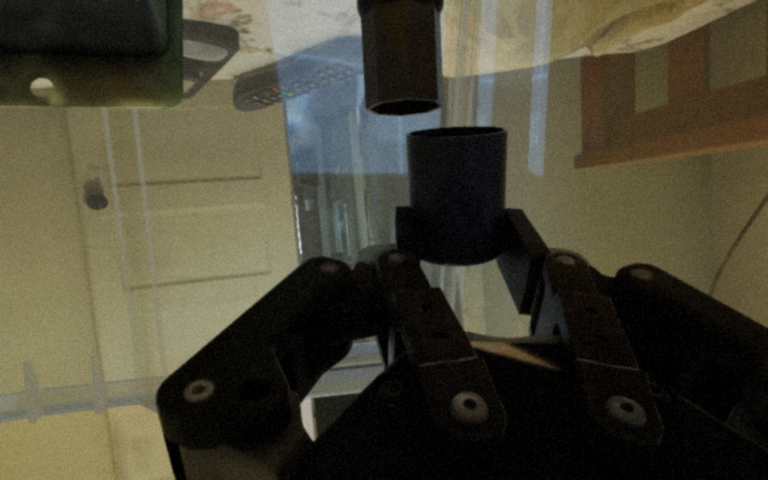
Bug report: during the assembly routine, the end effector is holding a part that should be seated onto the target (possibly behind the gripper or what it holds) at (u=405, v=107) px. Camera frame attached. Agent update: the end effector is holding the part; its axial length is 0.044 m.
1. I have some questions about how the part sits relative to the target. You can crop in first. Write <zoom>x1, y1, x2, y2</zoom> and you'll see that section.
<zoom>360, 10, 690, 340</zoom>
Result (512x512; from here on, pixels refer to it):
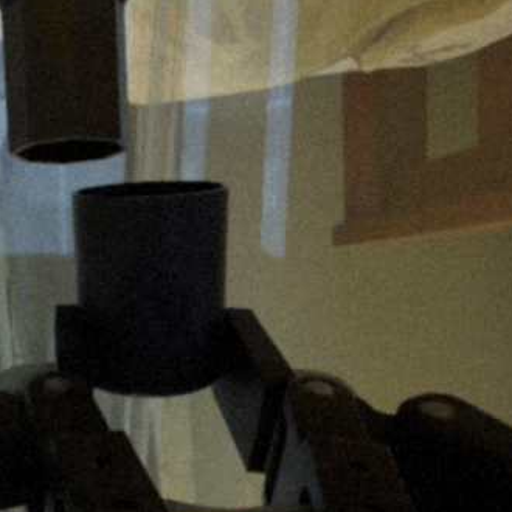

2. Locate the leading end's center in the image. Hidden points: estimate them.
(148, 188)

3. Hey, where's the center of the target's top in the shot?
(69, 152)

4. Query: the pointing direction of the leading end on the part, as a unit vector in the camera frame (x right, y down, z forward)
[-0.06, -0.95, -0.32]

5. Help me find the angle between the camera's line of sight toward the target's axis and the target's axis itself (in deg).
78.1°

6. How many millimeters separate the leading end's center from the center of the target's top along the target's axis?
11.5 mm

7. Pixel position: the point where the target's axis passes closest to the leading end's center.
(72, 200)

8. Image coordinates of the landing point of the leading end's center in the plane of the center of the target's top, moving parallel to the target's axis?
(146, 135)

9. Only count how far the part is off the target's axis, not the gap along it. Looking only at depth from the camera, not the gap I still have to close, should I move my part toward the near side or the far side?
Toward the far side.

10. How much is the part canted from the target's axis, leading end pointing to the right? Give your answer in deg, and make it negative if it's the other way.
1.1

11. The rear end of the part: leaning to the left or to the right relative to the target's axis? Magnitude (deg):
left, 1.1°

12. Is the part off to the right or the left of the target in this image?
The right

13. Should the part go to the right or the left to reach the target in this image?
The left

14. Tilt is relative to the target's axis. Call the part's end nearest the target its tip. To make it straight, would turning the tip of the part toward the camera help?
No

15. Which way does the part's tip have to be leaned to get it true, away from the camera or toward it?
Away
